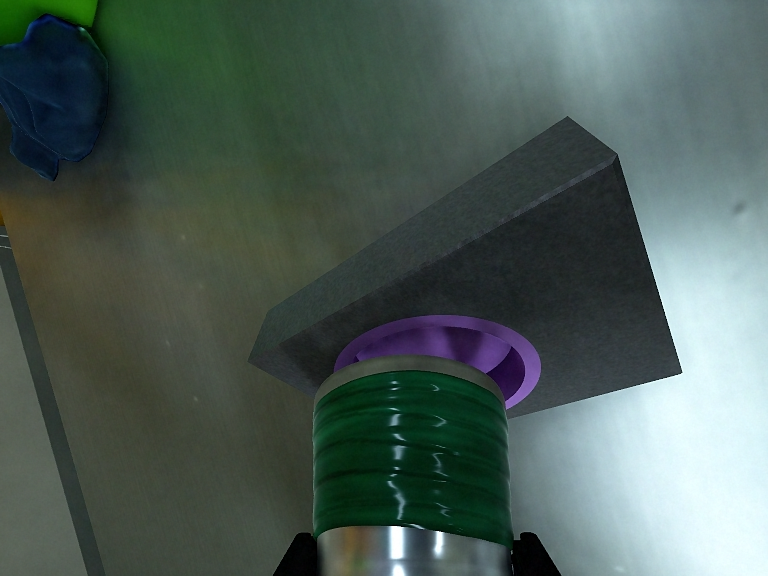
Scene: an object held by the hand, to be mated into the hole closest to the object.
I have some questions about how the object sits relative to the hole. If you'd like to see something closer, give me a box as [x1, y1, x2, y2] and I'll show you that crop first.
[200, 146, 630, 576]
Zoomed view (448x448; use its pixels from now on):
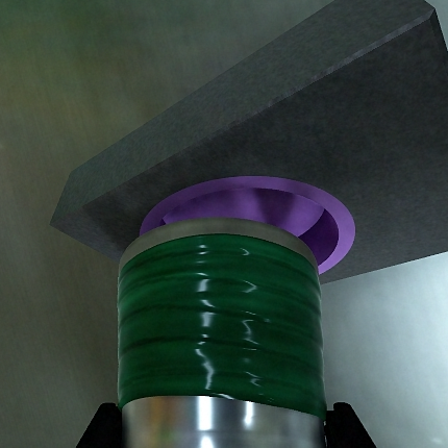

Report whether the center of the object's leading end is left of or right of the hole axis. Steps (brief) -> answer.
Leading end at (216, 273), hole at (243, 246)
Gap along the axis ≈ 11.6 mm
Pushed straight in, it lands at (215, 239)
Its miss has a component of 27.5 px left
Scale that way ≈ 3.06 px/mm
Offset = 27.5 / 3.06 = 9.0 mm
Answer: left

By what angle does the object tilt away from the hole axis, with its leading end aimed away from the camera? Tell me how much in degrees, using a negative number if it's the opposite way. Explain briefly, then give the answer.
If it were straight, the object would be seen about 64° from end-on
It's seen about 63° from end-on
Its back end leans 64 - 63 = 1° toward the camera, so its leading end points away from the camera
Answer: 1

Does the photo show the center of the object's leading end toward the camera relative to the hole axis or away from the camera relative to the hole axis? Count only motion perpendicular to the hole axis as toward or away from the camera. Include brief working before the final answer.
Leading end at (216, 273), hole at (243, 246)
Gap along the axis ≈ 11.6 mm
Pushed straight in, it lands at (215, 239)
Its miss has a component of 7.9 px toward the camera
Scale that way ≈ 1.62 px/mm
Offset = 7.9 / 1.62 = 4.9 mm
Answer: toward
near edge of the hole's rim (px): (243, 187)
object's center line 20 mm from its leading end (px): (218, 348)
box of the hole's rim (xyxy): [153, 188, 338, 285]
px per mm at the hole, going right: 3.0
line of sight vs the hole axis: 60 deg
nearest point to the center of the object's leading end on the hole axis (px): (246, 280)
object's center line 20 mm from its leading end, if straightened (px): (218, 348)
